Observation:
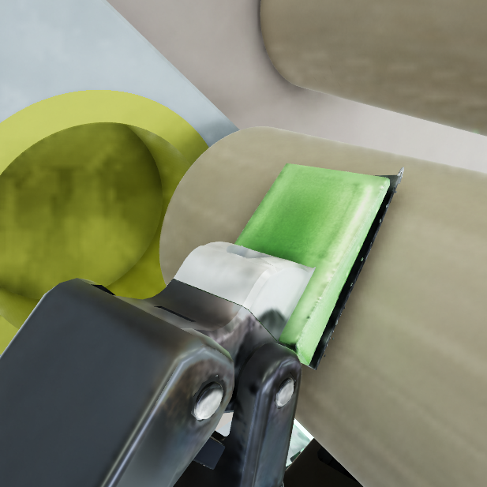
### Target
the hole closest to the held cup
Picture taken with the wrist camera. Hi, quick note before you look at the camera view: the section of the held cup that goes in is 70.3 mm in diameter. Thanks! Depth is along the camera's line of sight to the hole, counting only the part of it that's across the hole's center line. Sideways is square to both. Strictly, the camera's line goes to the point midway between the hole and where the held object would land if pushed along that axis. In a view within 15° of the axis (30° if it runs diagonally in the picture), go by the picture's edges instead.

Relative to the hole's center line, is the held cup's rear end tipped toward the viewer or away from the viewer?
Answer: Away

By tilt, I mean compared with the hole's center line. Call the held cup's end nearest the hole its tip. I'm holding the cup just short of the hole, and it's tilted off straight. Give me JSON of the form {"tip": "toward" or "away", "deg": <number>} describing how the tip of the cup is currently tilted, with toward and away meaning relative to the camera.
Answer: {"tip": "toward", "deg": 6}

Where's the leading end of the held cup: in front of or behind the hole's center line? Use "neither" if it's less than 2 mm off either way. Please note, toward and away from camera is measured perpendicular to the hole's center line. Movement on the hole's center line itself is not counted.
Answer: Behind
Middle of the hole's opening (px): (107, 240)
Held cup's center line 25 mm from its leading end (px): (296, 254)
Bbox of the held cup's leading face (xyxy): [157, 126, 308, 312]
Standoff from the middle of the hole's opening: 13.2 mm
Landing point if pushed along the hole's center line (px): (219, 213)
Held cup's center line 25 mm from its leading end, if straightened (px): (291, 251)
